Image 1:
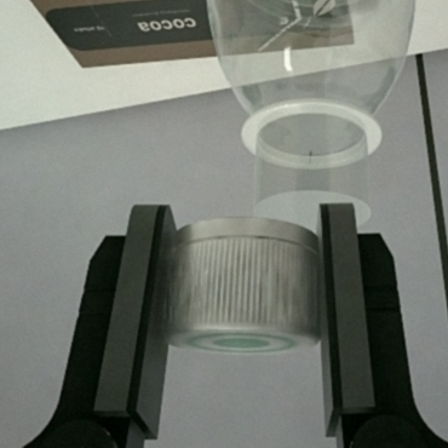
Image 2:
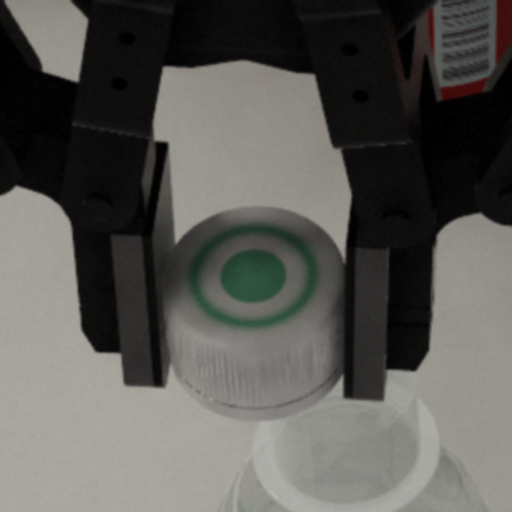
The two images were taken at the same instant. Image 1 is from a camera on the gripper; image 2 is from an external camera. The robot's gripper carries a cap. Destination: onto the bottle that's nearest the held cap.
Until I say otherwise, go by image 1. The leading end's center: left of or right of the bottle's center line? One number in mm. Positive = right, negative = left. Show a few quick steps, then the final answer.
Leading end at [246, 240], bottle at [311, 214]
Gap along the axis ≈ 6.3 mm
Pushed straight on, it lands at [248, 211]
Its miss has a component of 63.6 px left
Scale that way ≈ 4.69 px/mm
Offset = 63.6 / 4.69 = 13.6 mm
Answer: -13.6

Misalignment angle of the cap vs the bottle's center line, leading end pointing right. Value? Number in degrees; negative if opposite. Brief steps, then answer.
Leading end at [246, 240]
10 mm back along its center line: [244, 290]
If it were straight, that would be at [244, 290]
The difference has a component of 0.2 px right
At about 5.07 px/mm, that's 0.2 / 5.07 = 0.0 mm
Its back end leans asin(0.0 / 10) = 0° that way
Answer: 0

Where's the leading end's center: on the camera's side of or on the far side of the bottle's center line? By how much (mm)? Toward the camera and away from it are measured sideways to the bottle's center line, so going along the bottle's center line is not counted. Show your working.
Image 1: leading end at [246, 240], bottle at [311, 214]
Image 2: leading end at [260, 348], bottle at [341, 380]
Let g be the gap along the axis, d the offset away from image 1's camera, and s the offset to the right in image 1
s ≈ -13.5 mm
In image 1 it looks 5.2 mm out along the axis: 0.93 g + 0.36 d + 0.02 s = 5.2
In image 2 it looks 6.2 mm out along the axis: 0.61 g - 0.78 d - 0.11 s = 6.2
Solving: g = 6.3 mm, d = -1.1 mm
Answer: Camera's side, 1.1 mm

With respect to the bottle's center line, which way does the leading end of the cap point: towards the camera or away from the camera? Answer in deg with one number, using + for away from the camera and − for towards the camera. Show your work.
Leading end at [246, 240]
10 mm back along its center line: [244, 290]
If it were straight, that would be at [244, 290]
The difference has a component of 0.4 px away from the camera
At about 1.4 px/mm, that's 0.4 / 1.4 = 0.3 mm
Its back end leans asin(0.3 / 10) = 2° that way, so its leading end points towards the camera
Answer: -2
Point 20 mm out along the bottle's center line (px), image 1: [312, 312]
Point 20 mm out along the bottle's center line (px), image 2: [337, 305]
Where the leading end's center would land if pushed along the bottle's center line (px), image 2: [262, 371]

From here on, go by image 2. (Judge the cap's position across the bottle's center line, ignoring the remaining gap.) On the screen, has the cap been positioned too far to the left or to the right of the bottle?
It has been positioned too far to the left.

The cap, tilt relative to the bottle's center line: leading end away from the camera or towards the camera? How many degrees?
Away, 2°
